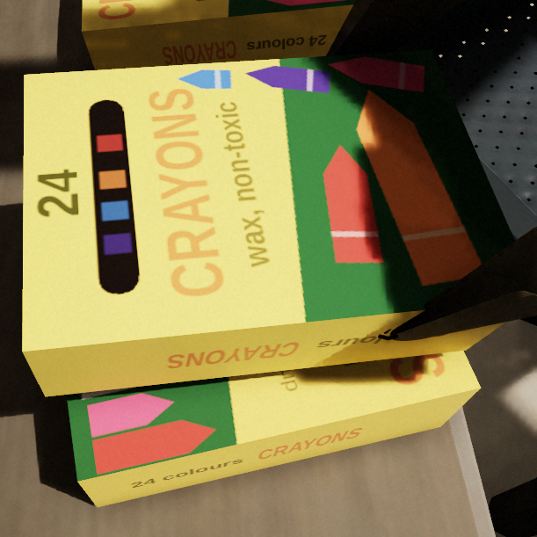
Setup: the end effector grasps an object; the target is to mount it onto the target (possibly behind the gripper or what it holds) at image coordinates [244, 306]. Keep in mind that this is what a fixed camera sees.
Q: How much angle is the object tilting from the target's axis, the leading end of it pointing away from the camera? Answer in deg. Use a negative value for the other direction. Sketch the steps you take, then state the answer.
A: If it were straight, the object would be seen about 34° from end-on
It's seen about 35° from end-on
Its rear end leans 35 - 34 = 1° further from the camera, so its leading end points nearer to the camera
Final answer: -1
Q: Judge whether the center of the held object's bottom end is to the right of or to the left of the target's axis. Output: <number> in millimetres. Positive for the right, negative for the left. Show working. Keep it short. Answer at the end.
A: Leading end at (238, 245), target at (244, 306)
Gap along the axis ≈ 10.1 mm
Pushed straight on, it lands at (238, 267)
Its miss has a component of 6.6 px to the left
Scale that way ≈ 3.87 px/mm
Offset = 6.6 / 3.87 = 1.7 mm
Final answer: -1.7
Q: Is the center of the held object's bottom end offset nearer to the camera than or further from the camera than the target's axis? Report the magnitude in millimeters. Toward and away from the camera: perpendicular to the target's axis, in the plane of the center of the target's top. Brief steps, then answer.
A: Leading end at (238, 245), target at (244, 306)
Gap along the axis ≈ 10.1 mm
Pushed straight on, it lands at (238, 267)
Its miss has a component of 39.2 px further from the camera
Scale that way ≈ 3.35 px/mm
Offset = 39.2 / 3.35 = 11.7 mm
Final answer: 11.7 mm further
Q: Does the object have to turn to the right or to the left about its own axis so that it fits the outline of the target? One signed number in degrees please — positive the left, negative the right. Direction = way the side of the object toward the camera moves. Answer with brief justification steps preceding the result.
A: Across its leading end, its midline runs from (43, 263) to (423, 229)
Matched to the target, that would run from (43, 277) to (418, 216)
So it's rolled about 5° to the left
Final answer: -5
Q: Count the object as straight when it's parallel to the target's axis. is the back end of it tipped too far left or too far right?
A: right
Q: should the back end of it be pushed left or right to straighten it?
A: left
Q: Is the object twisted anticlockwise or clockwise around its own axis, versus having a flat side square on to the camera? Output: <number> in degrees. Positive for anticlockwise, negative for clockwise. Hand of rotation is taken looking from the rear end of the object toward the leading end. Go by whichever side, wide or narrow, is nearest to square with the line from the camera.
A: 17
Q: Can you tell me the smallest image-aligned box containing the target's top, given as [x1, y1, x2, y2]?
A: [46, 167, 482, 483]
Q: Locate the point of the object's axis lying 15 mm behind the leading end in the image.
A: (245, 207)
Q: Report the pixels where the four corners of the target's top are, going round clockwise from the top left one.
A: (46, 237), (379, 167), (482, 389), (75, 483)
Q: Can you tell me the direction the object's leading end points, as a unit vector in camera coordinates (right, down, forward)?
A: [-0.03, 0.43, 0.90]
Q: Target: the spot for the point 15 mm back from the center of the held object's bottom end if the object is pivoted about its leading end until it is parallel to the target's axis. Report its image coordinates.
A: (239, 207)
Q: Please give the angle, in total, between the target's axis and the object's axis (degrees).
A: 5
